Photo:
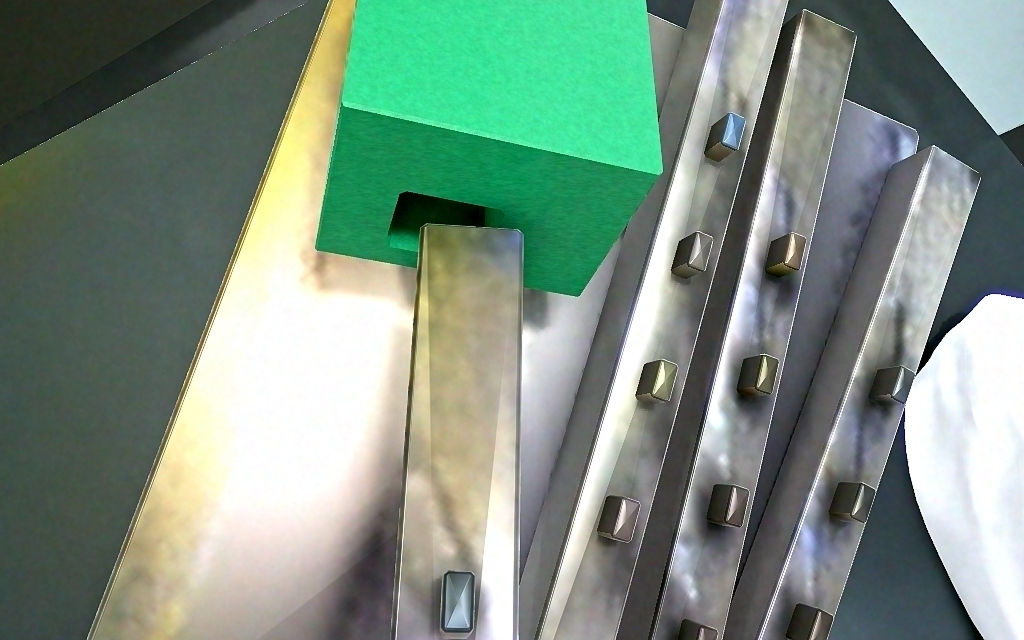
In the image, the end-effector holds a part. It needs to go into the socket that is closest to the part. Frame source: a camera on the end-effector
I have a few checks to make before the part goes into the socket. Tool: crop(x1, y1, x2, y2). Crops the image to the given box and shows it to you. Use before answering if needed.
crop(140, 90, 690, 640)
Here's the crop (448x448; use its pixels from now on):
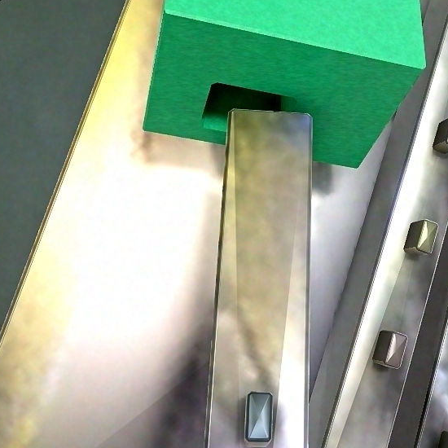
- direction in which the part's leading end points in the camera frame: [0.02, -0.90, 0.43]
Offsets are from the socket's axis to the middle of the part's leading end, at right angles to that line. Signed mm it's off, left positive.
-5.0 mm
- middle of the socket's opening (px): (247, 113)
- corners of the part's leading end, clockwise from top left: (228, 105), (313, 111), (305, 147), (228, 142)
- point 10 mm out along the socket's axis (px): (244, 149)
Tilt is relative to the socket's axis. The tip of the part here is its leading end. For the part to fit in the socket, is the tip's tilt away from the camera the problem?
No
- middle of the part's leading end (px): (269, 127)
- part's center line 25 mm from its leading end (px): (264, 231)
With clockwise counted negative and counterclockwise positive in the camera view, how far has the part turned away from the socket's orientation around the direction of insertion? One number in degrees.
+11°
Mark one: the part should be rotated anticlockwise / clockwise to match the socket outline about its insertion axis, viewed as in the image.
clockwise
